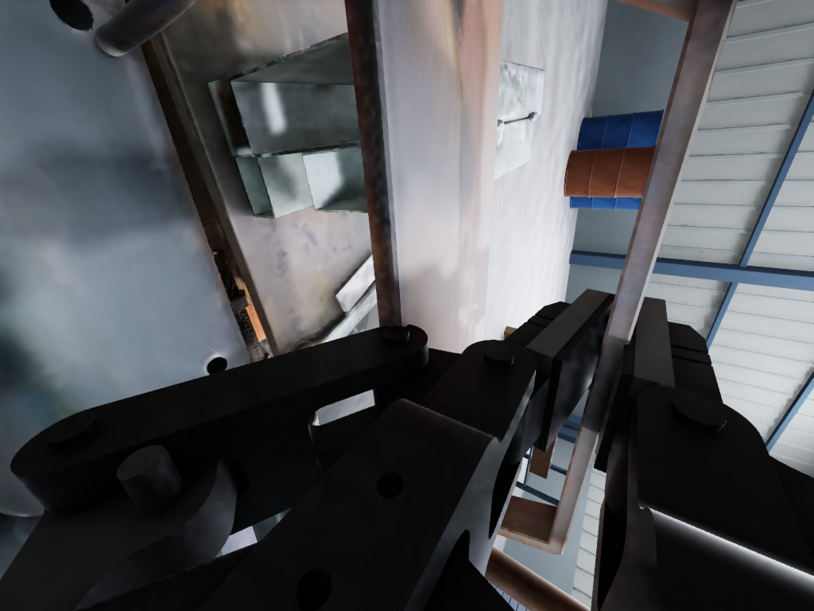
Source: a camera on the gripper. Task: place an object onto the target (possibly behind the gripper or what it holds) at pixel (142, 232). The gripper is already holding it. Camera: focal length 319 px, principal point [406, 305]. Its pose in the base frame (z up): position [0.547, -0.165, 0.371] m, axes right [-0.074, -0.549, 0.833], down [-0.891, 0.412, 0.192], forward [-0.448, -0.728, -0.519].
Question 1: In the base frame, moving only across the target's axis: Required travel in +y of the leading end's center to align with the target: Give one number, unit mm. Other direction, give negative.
9.7
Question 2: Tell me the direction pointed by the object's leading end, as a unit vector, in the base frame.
[0.01, -0.02, -1.00]
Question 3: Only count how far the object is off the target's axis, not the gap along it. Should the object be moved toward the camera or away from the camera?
toward the camera
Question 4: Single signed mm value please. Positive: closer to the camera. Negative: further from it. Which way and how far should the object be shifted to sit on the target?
13.8
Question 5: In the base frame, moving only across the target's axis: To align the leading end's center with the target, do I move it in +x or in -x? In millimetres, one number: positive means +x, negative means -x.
11.0
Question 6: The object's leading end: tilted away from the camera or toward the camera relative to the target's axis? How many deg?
1 degree away
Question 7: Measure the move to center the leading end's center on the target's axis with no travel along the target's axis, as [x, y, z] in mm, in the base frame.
[11.0, 9.7, 0.0]
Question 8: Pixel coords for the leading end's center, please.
[177, 248]
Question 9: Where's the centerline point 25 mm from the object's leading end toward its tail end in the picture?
[198, 253]
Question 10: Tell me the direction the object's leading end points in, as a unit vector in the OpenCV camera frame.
[-0.82, -0.21, 0.53]
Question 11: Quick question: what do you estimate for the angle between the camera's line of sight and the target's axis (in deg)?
18
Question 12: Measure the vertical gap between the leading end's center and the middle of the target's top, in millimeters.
10.4
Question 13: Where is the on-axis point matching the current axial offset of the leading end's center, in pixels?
[150, 233]
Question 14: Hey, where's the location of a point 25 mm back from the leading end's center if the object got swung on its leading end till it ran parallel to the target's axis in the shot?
[198, 253]
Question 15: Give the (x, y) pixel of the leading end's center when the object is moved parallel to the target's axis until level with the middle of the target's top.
[169, 246]
